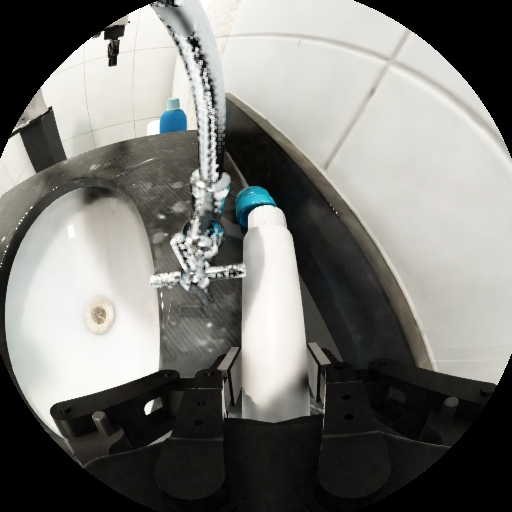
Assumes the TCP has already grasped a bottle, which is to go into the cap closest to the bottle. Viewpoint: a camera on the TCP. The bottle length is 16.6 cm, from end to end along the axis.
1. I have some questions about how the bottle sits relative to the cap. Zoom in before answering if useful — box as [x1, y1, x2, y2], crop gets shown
[110, 130, 340, 360]
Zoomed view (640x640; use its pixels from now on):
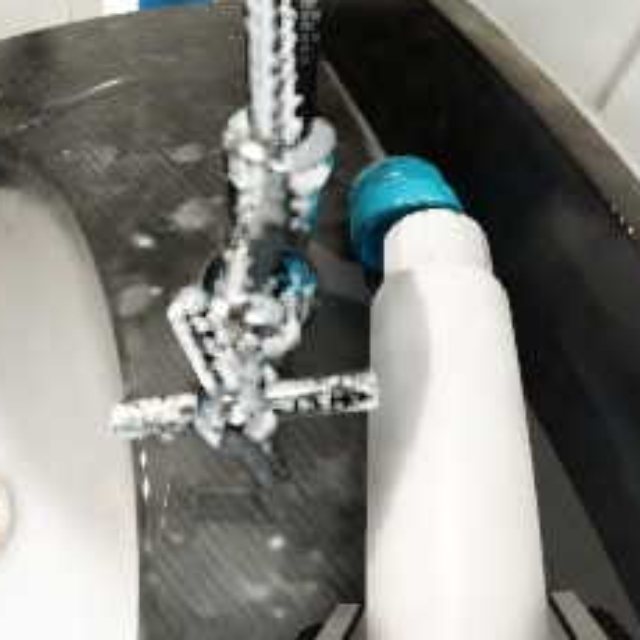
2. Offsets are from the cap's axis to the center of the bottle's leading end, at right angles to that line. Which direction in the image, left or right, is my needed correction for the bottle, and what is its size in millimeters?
Left, 6 mm
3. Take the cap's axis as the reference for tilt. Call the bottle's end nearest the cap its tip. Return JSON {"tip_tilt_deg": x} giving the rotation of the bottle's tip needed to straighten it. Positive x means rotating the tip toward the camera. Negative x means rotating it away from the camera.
{"tip_tilt_deg": 9}
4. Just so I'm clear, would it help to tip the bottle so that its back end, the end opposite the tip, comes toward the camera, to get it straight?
No
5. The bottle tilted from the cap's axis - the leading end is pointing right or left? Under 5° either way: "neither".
Right
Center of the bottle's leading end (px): (435, 247)
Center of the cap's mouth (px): (412, 241)
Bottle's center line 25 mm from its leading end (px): (439, 308)
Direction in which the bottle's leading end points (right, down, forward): [-0.02, -0.84, 0.55]
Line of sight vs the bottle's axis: 46°
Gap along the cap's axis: 7 mm
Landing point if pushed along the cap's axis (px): (429, 230)
